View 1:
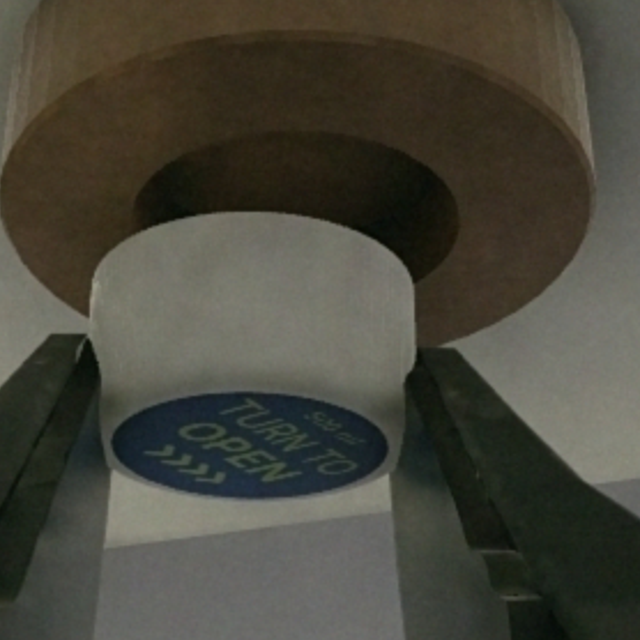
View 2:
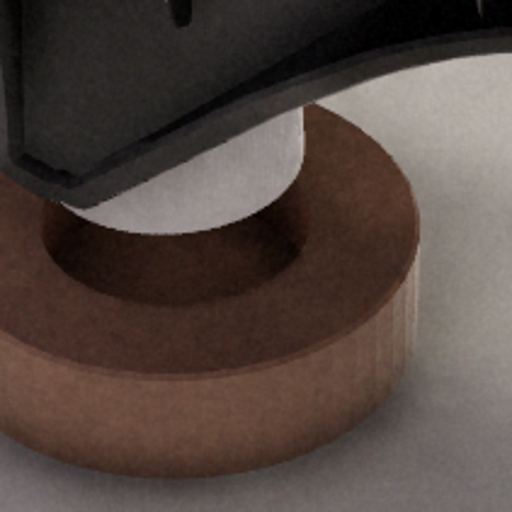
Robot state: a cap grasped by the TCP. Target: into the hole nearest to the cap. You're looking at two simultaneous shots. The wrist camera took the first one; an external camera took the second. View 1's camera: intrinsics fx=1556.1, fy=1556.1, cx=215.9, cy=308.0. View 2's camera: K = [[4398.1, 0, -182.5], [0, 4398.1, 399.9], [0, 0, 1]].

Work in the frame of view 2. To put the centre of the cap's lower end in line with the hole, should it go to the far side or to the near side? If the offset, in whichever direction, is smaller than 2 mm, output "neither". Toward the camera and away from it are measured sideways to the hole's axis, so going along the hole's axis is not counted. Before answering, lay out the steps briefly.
View 2: leading end at [172, 155], hole at [174, 219]
View 1: leading end at [252, 293], hole at [294, 229]
Let g be the gap along the axis, d the offset away from view 2's camera, and s the offset to the right in view 2
s ≈ -0.1 mm
In view 2 it looks 7.4 mm out along the axis: 0.79 g + 0.62 d = 7.4
In view 1 it looks -4.0 mm across the axis (right is positive): -0.89 d - 0.45 s = -4.0
Solving: g = 5.8 mm, d = 4.5 mm
Final answer: Near side
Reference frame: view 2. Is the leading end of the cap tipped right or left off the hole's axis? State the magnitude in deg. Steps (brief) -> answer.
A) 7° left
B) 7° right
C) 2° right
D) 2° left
Leading end at [172, 155]
10 mm back along its center line: [167, 84]
If it were straight, that would be at [171, 85]
The difference has a component of 3.8 px left
At about 8.83 px/mm, that's 3.8 / 8.83 = 0.4 mm
Its back end leans asin(0.4 / 10) = 2° that way, so its leading end points right
Final answer: C
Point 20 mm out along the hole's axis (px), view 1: [293, 418]
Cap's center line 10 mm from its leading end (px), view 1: [250, 389]
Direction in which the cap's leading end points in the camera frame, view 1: [0.03, -0.89, 0.46]
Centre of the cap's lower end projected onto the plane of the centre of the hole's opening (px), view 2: [173, 195]
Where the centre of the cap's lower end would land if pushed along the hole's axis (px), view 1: [253, 241]
